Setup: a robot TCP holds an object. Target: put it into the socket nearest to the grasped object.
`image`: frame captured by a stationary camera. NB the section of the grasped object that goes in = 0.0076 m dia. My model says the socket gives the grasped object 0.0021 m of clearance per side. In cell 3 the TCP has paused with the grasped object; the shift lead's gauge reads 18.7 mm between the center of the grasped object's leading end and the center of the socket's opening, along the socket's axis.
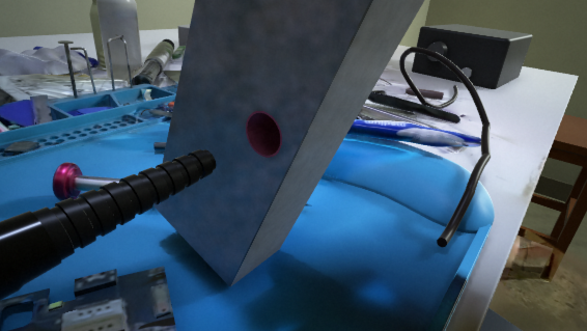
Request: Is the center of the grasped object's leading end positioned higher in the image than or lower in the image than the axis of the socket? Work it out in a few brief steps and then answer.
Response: Leading end at (209, 159), socket at (263, 134)
Gap along the axis ≈ 18.7 mm
Pushed straight in, it lands at (261, 138)
Its miss has a component of 3.4 px down in the image
Scale that way ≈ 3.7 px/mm
Offset = 3.4 / 3.7 = 0.9 mm
Final answer: Lower

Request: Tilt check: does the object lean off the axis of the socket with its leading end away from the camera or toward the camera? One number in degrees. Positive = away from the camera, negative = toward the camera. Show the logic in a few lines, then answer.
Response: If it were straight, the object would be seen about 54° from end-on
It's seen about 60° from end-on
Its tail end leans 60 - 54 = 6° away from the camera, so its leading end points toward the camera
Final answer: -6

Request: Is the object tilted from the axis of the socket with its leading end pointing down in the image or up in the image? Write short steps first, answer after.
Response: Leading end at (209, 159)
30 mm back along its center line: (80, 220)
If it were straight, that would be at (81, 210)
The difference has a component of 9.5 px down in the image
At about 5.56 px/mm, that's 9.5 / 5.56 = 1.7 mm
Its tail end leans asin(1.7 / 30) = 3° that way, so its leading end points up in the image
Final answer: Up

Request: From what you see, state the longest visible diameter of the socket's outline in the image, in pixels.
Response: 44

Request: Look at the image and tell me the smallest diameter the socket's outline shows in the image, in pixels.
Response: 31

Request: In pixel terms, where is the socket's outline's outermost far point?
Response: (249, 140)

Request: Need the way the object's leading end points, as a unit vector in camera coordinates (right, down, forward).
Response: [0.63, -0.42, 0.65]

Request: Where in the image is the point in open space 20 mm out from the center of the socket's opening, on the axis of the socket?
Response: (206, 156)

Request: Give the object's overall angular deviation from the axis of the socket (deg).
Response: 7
